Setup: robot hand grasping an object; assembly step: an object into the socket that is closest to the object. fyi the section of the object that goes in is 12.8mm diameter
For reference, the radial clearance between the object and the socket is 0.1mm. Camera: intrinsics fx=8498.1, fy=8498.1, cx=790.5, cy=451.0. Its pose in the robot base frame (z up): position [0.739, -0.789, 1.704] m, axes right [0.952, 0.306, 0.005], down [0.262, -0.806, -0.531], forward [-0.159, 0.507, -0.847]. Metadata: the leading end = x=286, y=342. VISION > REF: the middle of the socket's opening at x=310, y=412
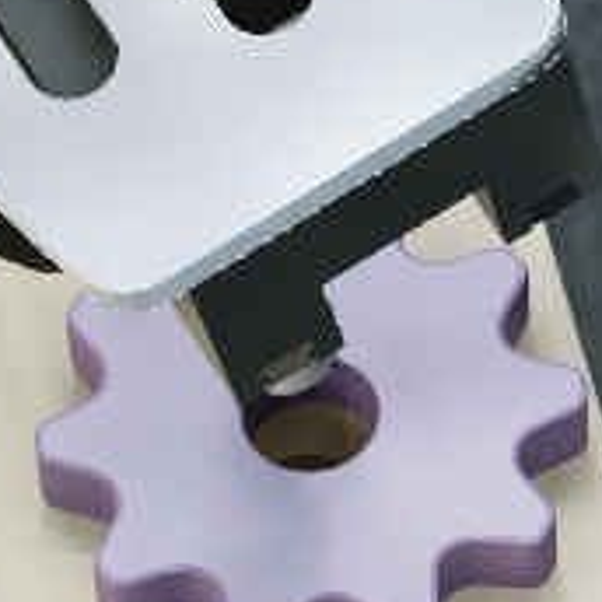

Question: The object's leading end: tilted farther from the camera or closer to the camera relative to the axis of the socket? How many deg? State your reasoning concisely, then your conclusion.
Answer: If it were straight, the object would be seen about 33° from end-on
It's seen about 29° from end-on
Its tail end leans 33 - 29 = 4° closer to the camera, so its leading end points farther from the camera
So: 4° farther
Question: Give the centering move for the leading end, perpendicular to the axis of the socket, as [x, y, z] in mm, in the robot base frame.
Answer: [3.1, -2.7, 0.0]
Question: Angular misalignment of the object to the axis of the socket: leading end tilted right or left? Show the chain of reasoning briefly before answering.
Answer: Leading end at x=286, y=342
10 mm back along its center line: x=267, y=294
If it were straight, that would be at x=281, y=285
The difference has a component of 14.6 px left
At about 10.52 px/mm, that's 14.6 / 10.52 = 1.4 mm
Its tail end leans asin(1.4 / 10) = 8° that way, so its leading end points right
So: right
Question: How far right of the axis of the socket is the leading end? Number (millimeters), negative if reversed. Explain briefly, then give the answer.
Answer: Leading end at x=286, y=342, socket at x=310, y=412
Gap along the axis ≈ 7.2 mm
Pushed straight in, it lands at x=289, y=382
Its miss has a component of 18.7 px left
Scale that way ≈ 10.34 px/mm
Offset = 18.7 / 10.34 = 1.8 mm
So: -1.8
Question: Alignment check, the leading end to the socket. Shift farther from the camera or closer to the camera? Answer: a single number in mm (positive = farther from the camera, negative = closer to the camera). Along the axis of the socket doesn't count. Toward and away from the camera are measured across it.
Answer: -3.7
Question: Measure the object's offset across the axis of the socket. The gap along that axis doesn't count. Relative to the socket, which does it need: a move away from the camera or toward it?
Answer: toward
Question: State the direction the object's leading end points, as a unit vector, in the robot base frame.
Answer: [0.09, 0.14, -0.99]
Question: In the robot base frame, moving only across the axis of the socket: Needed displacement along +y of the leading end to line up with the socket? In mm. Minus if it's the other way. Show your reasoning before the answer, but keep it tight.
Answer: Move right ≈ 1.8 mm, along [0.92, 0.40, 0.00]
Move farther from the camera ≈ -3.7 mm, along [-0.40, 0.92, 0.00]
y: 1.8 × 0.4 + -3.7 × 0.92 = -2.7 mm
So: -2.7
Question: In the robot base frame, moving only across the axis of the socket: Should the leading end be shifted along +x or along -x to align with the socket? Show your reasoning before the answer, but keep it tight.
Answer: Move right ≈ 1.8 mm, along [0.92, 0.40, 0.00]
Move farther from the camera ≈ -3.7 mm, along [-0.40, 0.92, 0.00]
x: 1.8 × 0.92 + -3.7 × -0.4 = 3.1 mm
So: +x
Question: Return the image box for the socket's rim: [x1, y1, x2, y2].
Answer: [243, 356, 378, 470]
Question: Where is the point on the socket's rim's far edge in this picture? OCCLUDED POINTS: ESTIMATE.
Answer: x=305, y=355
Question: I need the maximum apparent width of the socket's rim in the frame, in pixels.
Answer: 136
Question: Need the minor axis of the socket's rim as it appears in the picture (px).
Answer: 114
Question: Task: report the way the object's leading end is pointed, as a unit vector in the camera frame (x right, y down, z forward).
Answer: [0.12, 0.44, 0.89]
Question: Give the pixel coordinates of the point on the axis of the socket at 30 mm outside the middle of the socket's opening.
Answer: x=296, y=241
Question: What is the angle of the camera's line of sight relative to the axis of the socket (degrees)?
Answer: 32
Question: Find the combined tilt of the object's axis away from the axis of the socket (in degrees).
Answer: 9
